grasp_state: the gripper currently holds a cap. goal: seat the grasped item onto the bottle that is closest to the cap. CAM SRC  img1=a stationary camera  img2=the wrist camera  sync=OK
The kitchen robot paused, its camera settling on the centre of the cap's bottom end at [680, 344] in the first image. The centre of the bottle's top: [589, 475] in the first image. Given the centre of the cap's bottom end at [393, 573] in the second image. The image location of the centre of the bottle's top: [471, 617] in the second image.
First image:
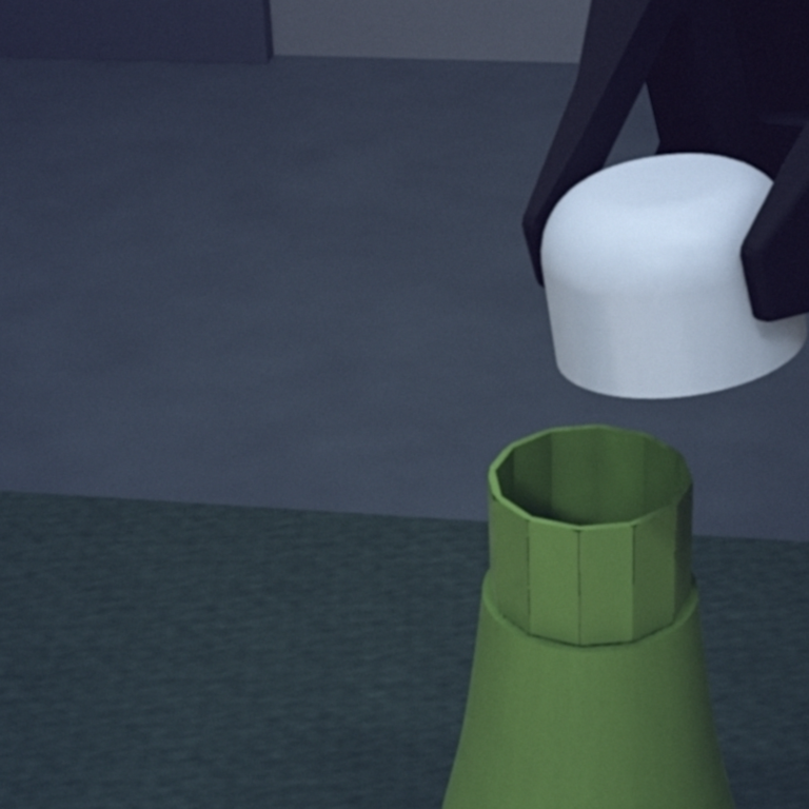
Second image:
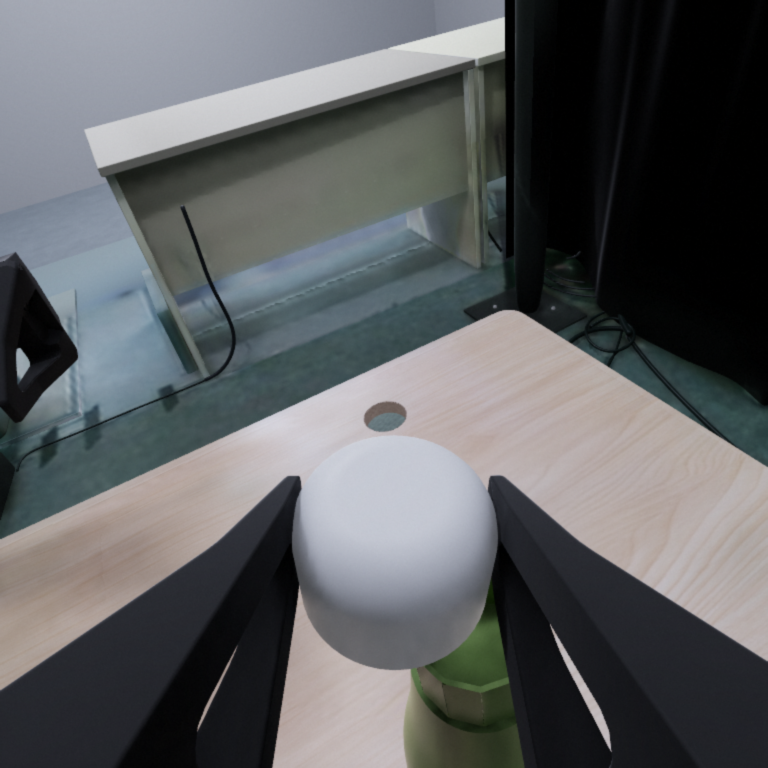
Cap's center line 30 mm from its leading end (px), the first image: [658, 182]
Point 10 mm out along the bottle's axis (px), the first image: [589, 428]
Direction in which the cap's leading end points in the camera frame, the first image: [0.17, 0.90, 0.40]
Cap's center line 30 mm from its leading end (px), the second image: [396, 490]
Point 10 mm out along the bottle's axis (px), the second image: [470, 598]
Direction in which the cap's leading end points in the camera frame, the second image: [0.00, 0.77, 0.64]
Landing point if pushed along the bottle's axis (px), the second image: [409, 632]
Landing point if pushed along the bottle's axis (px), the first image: [678, 496]
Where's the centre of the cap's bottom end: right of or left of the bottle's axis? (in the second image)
Left
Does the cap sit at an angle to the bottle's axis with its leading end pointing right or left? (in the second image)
Left
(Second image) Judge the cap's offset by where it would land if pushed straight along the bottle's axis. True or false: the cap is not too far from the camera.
True
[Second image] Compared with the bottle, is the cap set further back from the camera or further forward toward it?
Further forward
